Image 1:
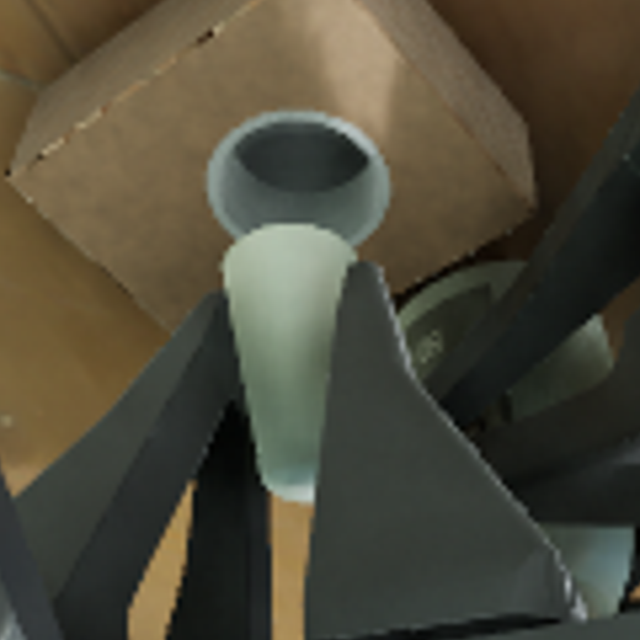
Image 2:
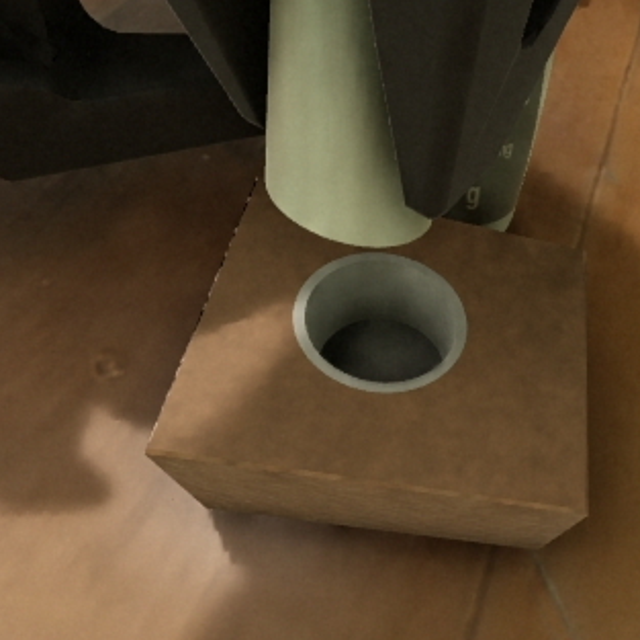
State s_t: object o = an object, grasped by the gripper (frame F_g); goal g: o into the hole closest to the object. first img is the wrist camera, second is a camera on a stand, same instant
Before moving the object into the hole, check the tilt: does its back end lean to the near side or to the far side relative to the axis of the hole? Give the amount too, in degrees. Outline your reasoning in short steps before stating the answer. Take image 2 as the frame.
If it were straight, the object would be seen about 49° from end-on
It's seen about 61° from end-on
Its back end leans 61 - 49 = 12° to the far side, so its leading end points to the near side
Answer: far side, 12°
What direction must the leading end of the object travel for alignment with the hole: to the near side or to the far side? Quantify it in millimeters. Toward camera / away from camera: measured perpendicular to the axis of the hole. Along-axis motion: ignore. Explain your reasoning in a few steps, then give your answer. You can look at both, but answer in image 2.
Image 2: leading end at [353, 198], hole at [383, 318]
Image 1: leading end at [290, 266], hole at [298, 188]
Let g be the gap along the axis, d the offset away from image 2's camera, and s the offset to the right in image 2
s ≈ -3.5 mm
In image 2 it looks 12.2 mm out along the axis: 0.61 g + 0.79 d + 0.03 s = 12.2
In image 1 it looks 0.0 mm across the axis (right is positive): 0.81 d - 0.59 s = 0.0
Solving: g = 23.5 mm, d = -2.5 mm
Answer: far side, 2.5 mm
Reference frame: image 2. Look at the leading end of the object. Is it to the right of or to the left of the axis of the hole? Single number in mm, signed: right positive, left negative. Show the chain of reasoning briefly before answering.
Leading end at [353, 198], hole at [383, 318]
Gap along the axis ≈ 23.6 mm
Pushed straight in, it lands at [360, 331]
Its miss has a component of 23.4 px left
Scale that way ≈ 6.73 px/mm
Offset = 23.4 / 6.73 = 3.5 mm
Answer: -3.5
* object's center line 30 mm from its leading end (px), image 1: [293, 470]
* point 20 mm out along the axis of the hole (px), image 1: [289, 275]
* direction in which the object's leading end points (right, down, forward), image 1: [0.01, -0.78, 0.63]
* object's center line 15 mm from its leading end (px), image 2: [367, 27]
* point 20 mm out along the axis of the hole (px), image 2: [385, 211]
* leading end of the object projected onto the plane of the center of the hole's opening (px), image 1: [300, 163]
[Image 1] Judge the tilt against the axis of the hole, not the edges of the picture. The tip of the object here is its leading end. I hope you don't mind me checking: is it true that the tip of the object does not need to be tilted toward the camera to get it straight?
Yes
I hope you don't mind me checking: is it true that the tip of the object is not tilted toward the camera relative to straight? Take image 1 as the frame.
No
